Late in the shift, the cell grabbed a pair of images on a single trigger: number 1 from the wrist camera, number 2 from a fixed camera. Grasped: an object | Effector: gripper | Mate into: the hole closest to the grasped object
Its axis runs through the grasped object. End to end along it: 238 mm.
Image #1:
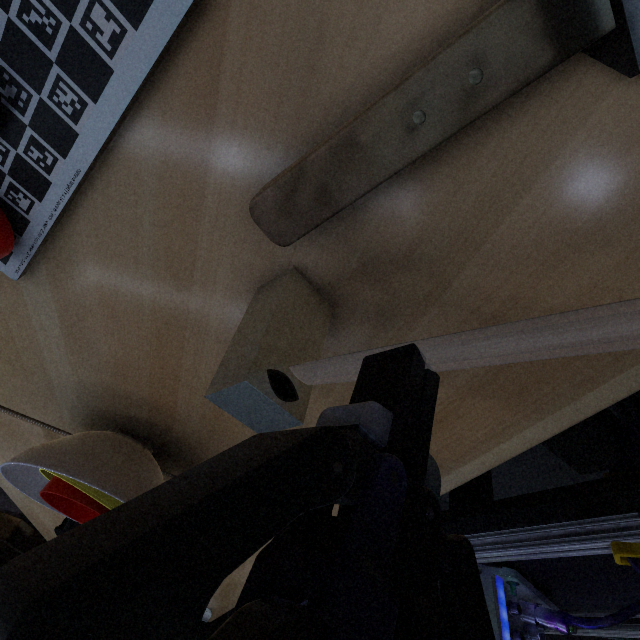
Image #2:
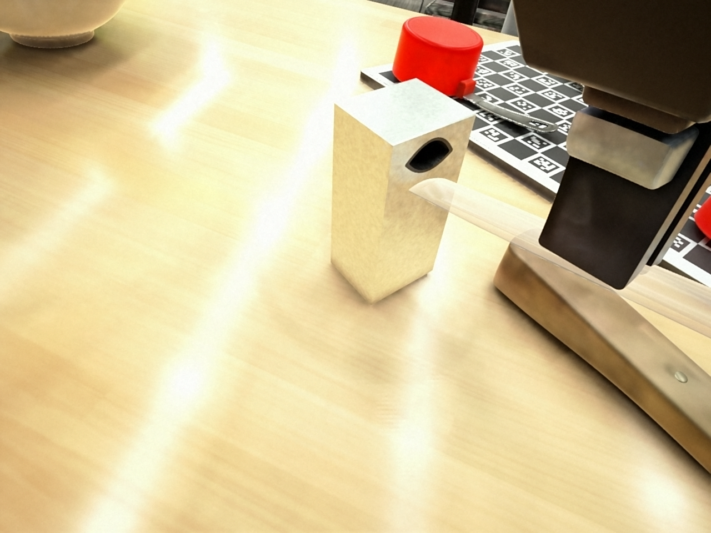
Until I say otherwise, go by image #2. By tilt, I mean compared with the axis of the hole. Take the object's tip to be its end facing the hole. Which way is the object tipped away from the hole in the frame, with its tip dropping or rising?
dropping
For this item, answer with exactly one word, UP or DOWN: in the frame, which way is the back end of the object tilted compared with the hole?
UP
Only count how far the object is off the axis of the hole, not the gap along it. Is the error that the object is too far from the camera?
Yes
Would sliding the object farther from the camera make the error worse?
Yes
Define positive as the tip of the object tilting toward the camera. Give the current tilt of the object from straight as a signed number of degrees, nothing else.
-7
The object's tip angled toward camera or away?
away
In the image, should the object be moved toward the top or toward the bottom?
Top
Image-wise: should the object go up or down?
Up
